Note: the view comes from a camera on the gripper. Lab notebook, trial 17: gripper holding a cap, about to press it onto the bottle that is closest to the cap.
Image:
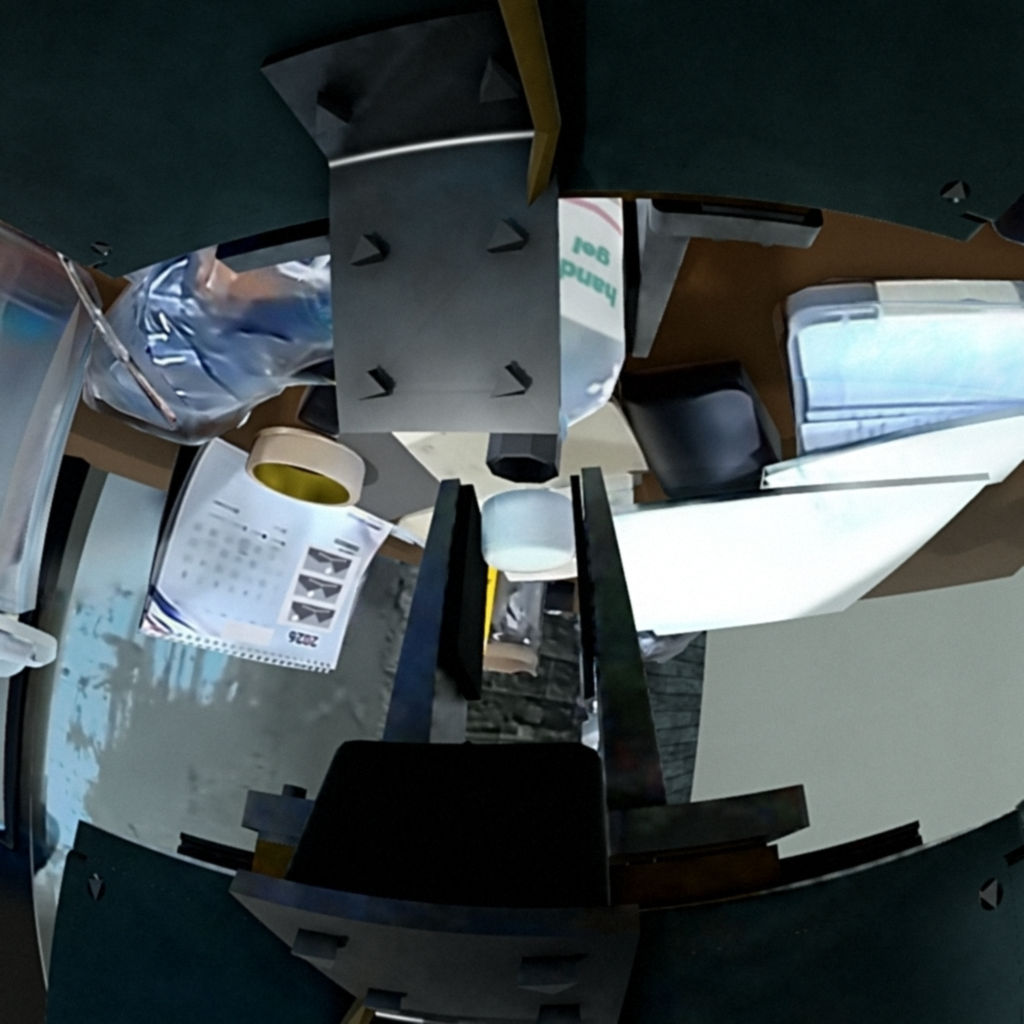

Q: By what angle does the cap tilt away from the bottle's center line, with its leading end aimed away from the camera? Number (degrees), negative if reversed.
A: 5
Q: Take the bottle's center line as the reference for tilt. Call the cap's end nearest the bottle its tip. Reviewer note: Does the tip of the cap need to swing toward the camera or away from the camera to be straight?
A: The tip needs to swing 5° toward the camera.
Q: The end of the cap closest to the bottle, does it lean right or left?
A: It leans left.
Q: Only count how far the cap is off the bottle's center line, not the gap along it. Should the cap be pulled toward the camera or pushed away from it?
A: pulled
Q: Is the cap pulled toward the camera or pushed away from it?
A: pushed
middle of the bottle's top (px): [522, 469]
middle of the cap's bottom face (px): [527, 509]
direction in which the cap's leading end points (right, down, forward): [-0.01, -0.92, 0.40]
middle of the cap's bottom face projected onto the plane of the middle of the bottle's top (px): [530, 482]
